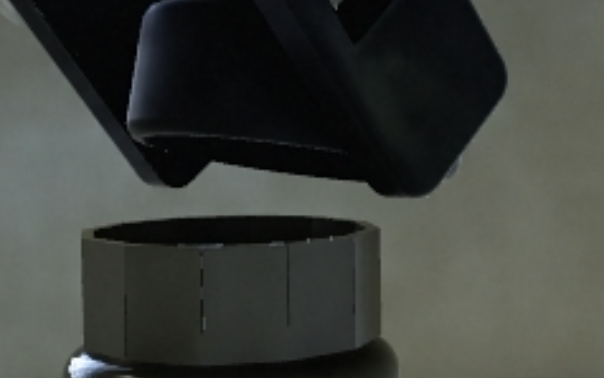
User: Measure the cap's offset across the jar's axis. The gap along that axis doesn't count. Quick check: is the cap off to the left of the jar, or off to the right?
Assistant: It's off to the right.
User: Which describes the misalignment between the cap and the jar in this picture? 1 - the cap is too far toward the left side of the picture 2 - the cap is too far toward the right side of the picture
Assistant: 2
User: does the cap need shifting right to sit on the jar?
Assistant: no
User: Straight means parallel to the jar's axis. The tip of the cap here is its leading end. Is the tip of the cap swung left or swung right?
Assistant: It's swung left.
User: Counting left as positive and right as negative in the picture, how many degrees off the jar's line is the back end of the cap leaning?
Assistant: -9°
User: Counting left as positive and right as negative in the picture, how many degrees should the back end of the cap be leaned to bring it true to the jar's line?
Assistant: 9°
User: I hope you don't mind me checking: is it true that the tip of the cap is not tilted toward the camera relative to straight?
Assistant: No
